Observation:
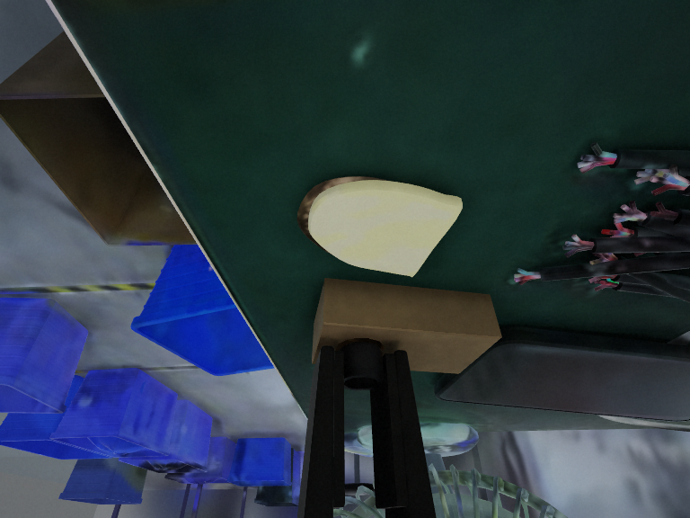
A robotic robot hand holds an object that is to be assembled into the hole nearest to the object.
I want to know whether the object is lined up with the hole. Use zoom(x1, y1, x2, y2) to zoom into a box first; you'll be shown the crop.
zoom(300, 320, 400, 420)
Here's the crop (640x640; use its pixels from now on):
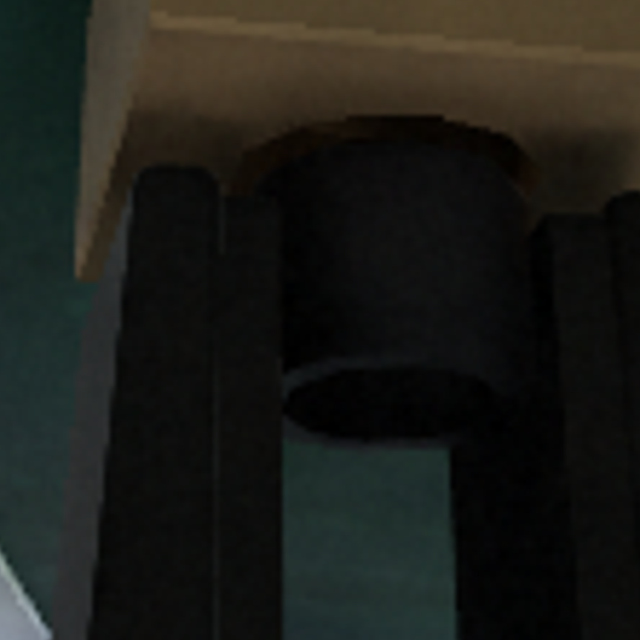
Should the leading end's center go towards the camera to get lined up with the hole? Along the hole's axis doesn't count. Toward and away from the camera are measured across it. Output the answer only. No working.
no
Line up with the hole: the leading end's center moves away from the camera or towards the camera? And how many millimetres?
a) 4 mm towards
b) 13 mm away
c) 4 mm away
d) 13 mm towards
c
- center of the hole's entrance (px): (386, 181)
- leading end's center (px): (382, 199)
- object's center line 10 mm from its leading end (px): (390, 389)
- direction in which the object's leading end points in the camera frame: [-0.02, -0.79, 0.61]
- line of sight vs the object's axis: 66 degrees
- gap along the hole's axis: 3 mm
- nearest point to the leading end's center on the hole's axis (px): (387, 229)
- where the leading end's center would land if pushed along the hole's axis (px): (380, 151)
